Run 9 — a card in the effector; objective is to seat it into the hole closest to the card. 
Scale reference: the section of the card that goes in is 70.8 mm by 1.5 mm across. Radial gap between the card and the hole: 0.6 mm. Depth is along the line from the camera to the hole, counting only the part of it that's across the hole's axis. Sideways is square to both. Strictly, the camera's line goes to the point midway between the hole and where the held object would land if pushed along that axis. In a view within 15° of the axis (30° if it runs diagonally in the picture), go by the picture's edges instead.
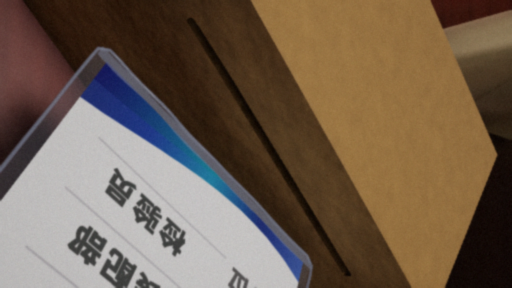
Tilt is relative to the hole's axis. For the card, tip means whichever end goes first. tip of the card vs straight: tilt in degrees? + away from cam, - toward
+9°
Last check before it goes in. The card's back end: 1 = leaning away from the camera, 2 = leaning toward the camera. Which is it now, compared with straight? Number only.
2
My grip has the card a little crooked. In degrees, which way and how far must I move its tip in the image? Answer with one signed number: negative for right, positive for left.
-13°
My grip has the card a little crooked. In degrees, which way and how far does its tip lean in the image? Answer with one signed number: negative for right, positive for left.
13°
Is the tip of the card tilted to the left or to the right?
The tip is tilted to the left.
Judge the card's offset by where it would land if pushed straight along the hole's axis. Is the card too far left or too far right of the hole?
left
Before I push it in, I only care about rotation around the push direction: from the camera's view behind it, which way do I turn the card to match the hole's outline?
Clockwise
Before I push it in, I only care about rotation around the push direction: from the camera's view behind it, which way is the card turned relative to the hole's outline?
Counterclockwise
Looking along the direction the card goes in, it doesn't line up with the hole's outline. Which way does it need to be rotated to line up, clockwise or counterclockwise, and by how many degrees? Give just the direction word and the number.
clockwise 6
